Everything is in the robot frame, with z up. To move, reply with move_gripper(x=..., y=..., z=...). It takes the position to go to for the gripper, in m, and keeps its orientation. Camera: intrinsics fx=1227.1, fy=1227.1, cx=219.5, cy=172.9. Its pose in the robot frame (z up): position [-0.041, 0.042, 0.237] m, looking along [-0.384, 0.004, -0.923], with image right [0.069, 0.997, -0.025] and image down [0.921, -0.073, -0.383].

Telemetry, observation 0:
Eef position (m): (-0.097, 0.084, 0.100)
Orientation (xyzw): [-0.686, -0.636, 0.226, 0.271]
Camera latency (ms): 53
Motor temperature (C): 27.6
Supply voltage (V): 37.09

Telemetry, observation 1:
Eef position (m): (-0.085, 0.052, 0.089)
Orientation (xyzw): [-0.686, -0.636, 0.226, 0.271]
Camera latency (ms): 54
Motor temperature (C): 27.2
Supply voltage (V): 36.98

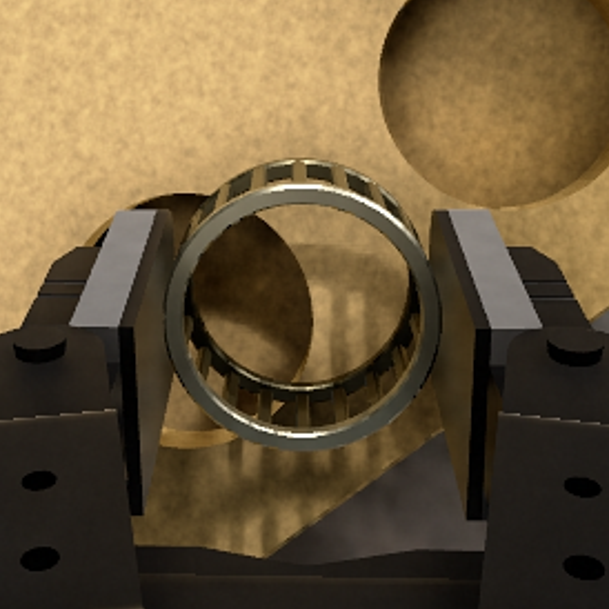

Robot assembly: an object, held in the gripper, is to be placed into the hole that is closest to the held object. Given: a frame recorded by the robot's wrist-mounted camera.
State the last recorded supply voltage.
36.98 V
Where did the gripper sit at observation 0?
(-0.097, 0.084, 0.100)
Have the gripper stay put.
move_gripper(x=-0.085, y=0.052, z=0.089)
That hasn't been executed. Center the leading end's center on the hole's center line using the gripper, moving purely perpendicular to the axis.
move_gripper(x=-0.081, y=0.036, z=0.086)
